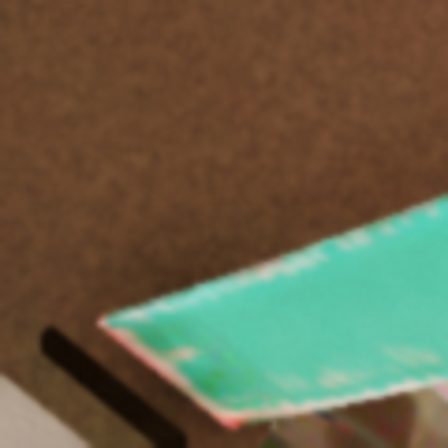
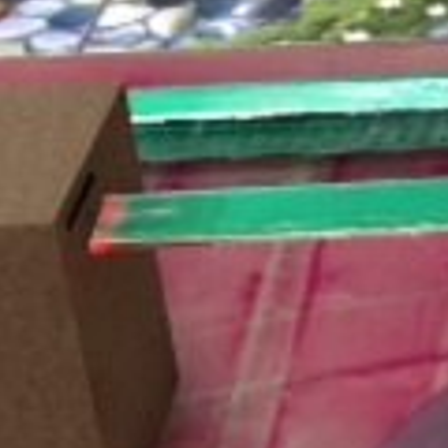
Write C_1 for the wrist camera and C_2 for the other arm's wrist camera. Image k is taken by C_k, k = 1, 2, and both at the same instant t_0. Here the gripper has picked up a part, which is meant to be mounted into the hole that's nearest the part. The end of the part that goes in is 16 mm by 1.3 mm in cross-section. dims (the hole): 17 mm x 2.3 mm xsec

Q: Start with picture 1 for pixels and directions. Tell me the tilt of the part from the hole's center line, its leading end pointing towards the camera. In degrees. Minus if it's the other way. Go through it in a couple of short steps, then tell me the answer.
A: If it were straight, the part would be seen about 19° from end-on
It's seen about 18° from end-on
Its back end leans 19 - 18 = 1° closer to the camera, so its leading end points farther from the camera
So: -1

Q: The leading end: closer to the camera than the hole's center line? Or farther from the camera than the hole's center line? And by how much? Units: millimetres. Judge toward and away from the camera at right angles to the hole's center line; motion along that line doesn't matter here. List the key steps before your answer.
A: Picture 1: leading end at (167, 372), hole at (115, 394)
Picture 2: leading end at (97, 223), hole at (80, 200)
Let g be the gap along the axis, d the offset away from picture 1's camera, and s the offset downward in picture 1
s ≈ -1.1 mm
In picture 1 it looks 4.3 mm out along the axis: 0.31 g + 0.95 d + 0.01 s = 4.3
In picture 2 it looks 2.5 mm out along the axis: 0.95 g - 0.05 d - 0.29 s = 2.5
Solving: g = 2.5 mm, d = 3.7 mm
So: Farther, 3.7 mm

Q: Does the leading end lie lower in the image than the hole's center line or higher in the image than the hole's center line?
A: Higher

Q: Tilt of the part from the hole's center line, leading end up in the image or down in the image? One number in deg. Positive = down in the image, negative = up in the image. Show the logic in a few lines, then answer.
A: Leading end at (167, 372)
50 mm back along its center line: (385, 289)
If it were straight, that would be at (406, 329)
The difference has a component of 42.9 px up in the image
At about 13.67 px/mm, that's 42.9 / 13.67 = 3.1 mm
Its back end leans asin(3.1 / 50) = 4° that way, so its leading end points down in the image
So: 4
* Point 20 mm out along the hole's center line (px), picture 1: (197, 380)
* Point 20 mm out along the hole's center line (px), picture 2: (204, 194)
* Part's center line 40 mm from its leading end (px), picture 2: (345, 208)
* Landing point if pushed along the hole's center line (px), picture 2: (81, 223)
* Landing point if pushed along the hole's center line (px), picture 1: (156, 374)
